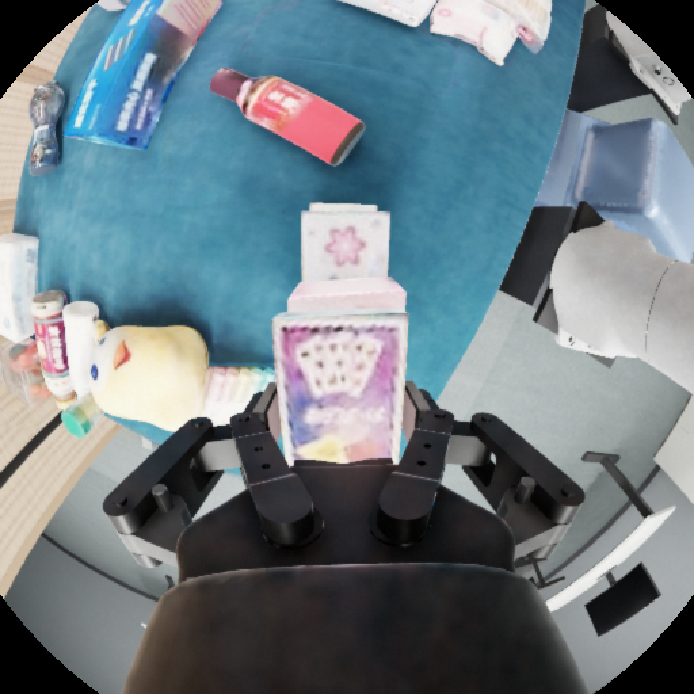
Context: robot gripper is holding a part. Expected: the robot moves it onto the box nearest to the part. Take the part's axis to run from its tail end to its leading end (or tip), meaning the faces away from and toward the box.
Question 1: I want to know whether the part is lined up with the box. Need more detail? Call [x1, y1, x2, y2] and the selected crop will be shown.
[140, 240, 470, 570]
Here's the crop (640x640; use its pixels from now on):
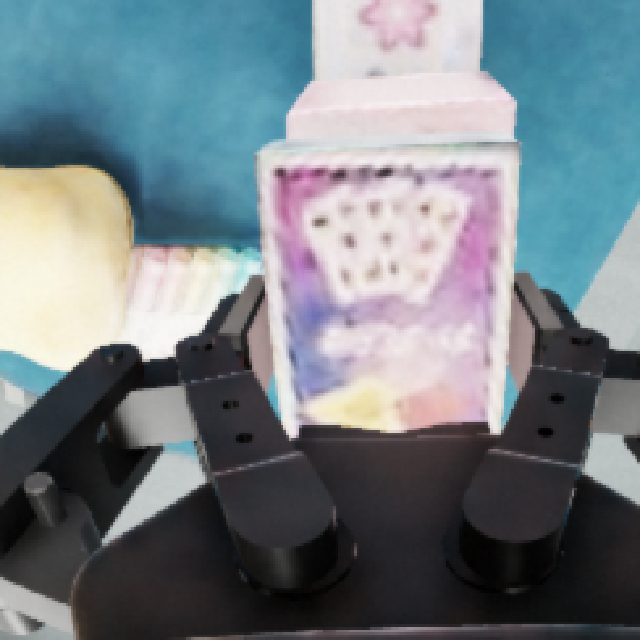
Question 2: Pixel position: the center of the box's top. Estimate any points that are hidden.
[395, 260]
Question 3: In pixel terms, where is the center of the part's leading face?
[388, 300]
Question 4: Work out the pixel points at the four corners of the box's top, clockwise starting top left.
[272, 101], [517, 100], [492, 383], [299, 385]
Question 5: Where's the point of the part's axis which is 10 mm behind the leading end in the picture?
[389, 315]
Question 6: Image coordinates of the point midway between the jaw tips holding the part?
[390, 309]
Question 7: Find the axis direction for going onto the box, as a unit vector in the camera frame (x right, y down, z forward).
[-0.03, -0.39, 0.92]
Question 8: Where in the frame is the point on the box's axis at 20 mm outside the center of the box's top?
[396, 295]
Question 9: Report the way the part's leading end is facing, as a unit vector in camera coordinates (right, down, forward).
[-0.03, -0.26, 0.96]
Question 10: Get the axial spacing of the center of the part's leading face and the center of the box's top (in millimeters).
17.6
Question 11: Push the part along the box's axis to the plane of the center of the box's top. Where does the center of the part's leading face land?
[388, 269]
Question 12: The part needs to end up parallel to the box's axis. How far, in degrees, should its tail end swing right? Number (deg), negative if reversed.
0
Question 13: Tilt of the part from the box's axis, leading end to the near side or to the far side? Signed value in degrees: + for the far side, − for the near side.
8
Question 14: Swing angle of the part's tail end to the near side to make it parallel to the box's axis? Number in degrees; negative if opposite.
-8
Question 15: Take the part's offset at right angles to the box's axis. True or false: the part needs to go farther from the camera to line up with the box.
False
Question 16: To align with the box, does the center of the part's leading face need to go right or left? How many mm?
2.2 mm right
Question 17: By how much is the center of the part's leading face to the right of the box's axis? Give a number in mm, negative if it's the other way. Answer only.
-2.2
